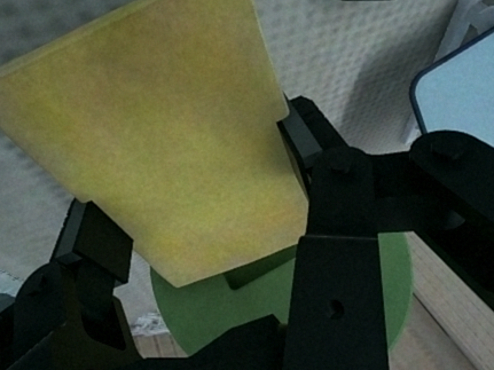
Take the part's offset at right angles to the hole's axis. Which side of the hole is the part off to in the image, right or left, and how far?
Left, 16 mm
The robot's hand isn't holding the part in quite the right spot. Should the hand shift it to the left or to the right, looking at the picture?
It should shift it to the right.
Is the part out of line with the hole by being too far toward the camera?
Yes
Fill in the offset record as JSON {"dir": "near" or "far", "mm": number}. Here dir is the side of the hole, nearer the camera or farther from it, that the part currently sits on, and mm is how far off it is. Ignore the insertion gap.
{"dir": "near", "mm": 13}
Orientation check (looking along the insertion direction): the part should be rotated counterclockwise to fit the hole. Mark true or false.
True
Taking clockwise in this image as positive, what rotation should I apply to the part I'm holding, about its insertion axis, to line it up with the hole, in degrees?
-15°
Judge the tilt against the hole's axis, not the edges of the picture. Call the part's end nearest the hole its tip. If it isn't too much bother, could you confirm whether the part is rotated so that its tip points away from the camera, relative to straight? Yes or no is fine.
No
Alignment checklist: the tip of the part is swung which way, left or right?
right
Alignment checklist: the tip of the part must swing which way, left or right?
left
